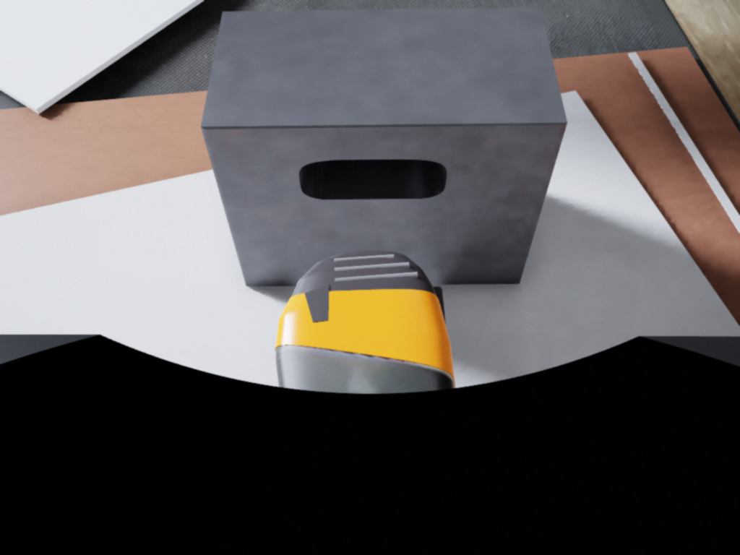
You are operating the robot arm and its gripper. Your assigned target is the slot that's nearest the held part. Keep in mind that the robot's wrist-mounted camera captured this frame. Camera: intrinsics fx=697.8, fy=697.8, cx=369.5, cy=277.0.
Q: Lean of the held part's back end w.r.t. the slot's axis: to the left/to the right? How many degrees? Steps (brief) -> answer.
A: Leading end at (362, 263)
30 mm back along its center line: (364, 356)
If it were straight, that would be at (362, 357)
The difference has a component of 1.4 px to the right
At about 3.87 px/mm, that's 1.4 / 3.87 = 0.4 mm
Its back end leans asin(0.4 / 30) = 1° that way, so its leading end points to the left
Answer: right, 1°
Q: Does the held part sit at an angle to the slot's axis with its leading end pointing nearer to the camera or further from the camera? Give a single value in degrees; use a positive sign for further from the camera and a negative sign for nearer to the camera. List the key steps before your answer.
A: If it were straight, the held part would be seen about 54° from end-on
It's seen about 53° from end-on
Its back end leans 54 - 53 = 1° nearer to the camera, so its leading end points further from the camera
Answer: 1
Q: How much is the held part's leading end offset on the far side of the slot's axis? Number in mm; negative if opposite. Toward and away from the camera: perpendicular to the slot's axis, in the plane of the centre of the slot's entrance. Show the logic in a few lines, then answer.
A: Leading end at (362, 263), slot at (372, 180)
Gap along the axis ≈ 35.1 mm
Pushed straight in, it lands at (363, 171)
Its miss has a component of 8.6 px nearer to the camera
Scale that way ≈ 2.18 px/mm
Offset = 8.6 / 2.18 = 3.9 mm
Answer: -3.9
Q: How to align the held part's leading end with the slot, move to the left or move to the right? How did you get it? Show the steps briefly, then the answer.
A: Leading end at (362, 263), slot at (372, 180)
Gap along the axis ≈ 35.1 mm
Pushed straight in, it lands at (363, 171)
Its miss has a component of 9.8 px to the left
Scale that way ≈ 3.19 px/mm
Offset = 9.8 / 3.19 = 3.1 mm
Answer: right
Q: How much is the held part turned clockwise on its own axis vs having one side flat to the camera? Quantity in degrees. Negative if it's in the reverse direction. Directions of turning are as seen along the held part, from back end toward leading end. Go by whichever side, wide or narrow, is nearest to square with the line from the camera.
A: -9
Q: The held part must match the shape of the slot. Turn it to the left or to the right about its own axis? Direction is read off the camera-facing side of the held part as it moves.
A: right
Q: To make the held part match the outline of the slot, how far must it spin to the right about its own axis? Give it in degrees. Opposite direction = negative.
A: 8
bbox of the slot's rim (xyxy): [299, 159, 446, 199]
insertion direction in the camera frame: [0.00, -0.83, 0.56]
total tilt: 1°
